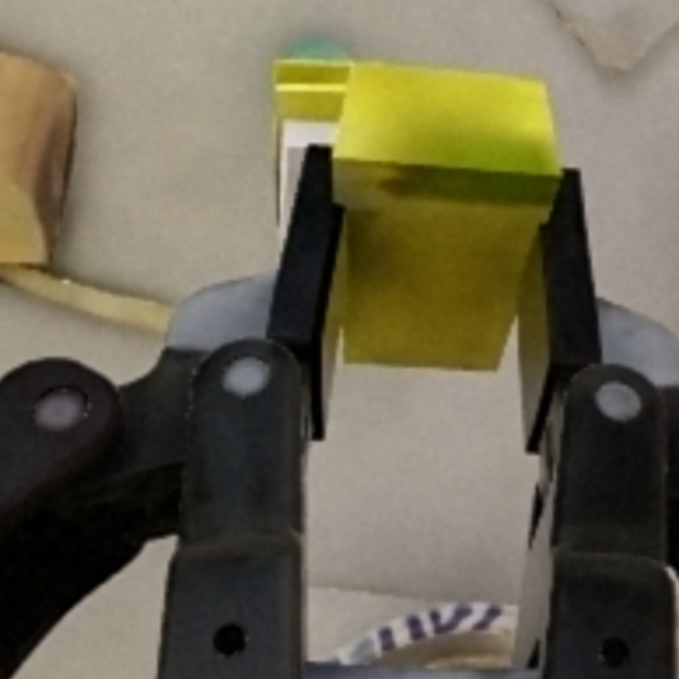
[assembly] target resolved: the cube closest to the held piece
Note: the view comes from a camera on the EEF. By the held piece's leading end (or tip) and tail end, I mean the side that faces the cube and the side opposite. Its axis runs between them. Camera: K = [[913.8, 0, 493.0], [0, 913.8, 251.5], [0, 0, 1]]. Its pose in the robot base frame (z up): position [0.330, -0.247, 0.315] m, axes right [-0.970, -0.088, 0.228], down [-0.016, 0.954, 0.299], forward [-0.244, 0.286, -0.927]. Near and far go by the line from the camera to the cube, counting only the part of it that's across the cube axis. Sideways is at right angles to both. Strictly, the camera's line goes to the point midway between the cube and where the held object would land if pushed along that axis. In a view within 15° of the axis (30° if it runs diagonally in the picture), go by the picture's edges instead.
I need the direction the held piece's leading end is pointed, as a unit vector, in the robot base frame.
[-0.15, -0.31, -0.94]
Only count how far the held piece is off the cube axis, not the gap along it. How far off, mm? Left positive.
-11.0 mm
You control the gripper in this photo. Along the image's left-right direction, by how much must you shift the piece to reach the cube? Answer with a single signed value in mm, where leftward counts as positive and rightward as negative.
+11.0 mm
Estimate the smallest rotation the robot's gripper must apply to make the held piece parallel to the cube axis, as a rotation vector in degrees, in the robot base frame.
[18, -9, 0]
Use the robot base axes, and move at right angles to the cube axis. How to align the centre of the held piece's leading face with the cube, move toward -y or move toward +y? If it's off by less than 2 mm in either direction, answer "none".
+y
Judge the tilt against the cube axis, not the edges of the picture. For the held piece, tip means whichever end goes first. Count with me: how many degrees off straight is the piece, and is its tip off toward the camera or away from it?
13 degrees, toward the camera.
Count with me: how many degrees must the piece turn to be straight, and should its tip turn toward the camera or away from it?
13 degrees, away from the camera.
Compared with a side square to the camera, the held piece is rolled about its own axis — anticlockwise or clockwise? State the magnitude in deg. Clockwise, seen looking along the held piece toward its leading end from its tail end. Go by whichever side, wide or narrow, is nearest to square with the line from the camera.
3° clockwise
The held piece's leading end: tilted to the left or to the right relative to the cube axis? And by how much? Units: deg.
16° right
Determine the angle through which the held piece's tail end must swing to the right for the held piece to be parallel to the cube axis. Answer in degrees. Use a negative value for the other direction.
16
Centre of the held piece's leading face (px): (433, 234)
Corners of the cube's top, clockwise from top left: (282, 145), (443, 152), (432, 298), (279, 298)
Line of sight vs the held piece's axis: 34°
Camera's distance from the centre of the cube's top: 17.2 cm
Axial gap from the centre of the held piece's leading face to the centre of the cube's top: 16.8 mm
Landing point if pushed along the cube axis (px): (418, 208)
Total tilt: 20°
